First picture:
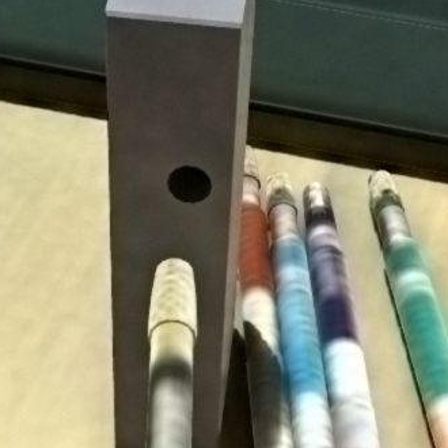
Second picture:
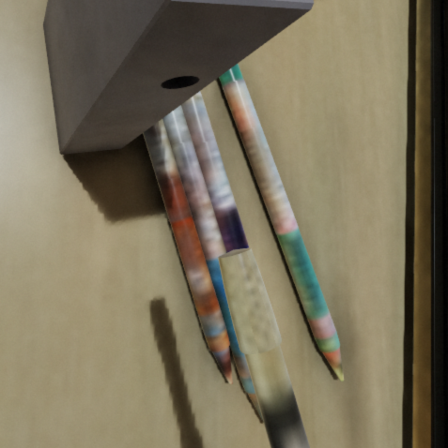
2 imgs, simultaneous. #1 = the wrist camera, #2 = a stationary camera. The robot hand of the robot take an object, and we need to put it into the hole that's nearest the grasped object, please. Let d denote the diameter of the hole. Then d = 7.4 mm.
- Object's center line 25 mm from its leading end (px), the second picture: (279, 408)
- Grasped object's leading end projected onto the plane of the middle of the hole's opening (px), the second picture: (201, 68)
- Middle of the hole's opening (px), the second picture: (180, 82)
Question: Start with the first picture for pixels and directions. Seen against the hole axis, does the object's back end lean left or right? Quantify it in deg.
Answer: Right, 5 degrees
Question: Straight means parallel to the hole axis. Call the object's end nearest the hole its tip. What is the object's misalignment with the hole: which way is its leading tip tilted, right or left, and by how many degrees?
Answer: Left, 5 degrees
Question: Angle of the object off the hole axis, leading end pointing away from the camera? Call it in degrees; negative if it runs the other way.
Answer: 4
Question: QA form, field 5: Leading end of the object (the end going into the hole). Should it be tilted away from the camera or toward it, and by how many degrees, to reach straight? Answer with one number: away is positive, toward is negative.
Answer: -4°
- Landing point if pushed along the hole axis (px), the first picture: (196, 146)
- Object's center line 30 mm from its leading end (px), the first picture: (169, 410)
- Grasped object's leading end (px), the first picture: (174, 271)
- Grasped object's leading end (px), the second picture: (233, 249)
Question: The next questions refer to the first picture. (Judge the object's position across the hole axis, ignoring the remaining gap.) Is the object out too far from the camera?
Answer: No
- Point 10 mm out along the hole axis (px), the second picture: (188, 134)
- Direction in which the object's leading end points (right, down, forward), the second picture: [-0.27, -0.95, 0.13]
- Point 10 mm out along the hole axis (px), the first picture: (182, 222)
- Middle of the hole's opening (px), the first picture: (189, 184)
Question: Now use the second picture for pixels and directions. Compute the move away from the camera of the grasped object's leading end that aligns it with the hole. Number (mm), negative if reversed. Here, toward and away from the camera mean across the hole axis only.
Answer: 6.2
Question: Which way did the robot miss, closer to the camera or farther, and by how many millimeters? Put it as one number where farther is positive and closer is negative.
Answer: -6.2 mm
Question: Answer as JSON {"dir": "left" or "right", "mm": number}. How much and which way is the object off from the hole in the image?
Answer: {"dir": "right", "mm": 4.2}
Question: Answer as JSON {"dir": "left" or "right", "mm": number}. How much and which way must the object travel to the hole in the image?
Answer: {"dir": "left", "mm": 4.2}
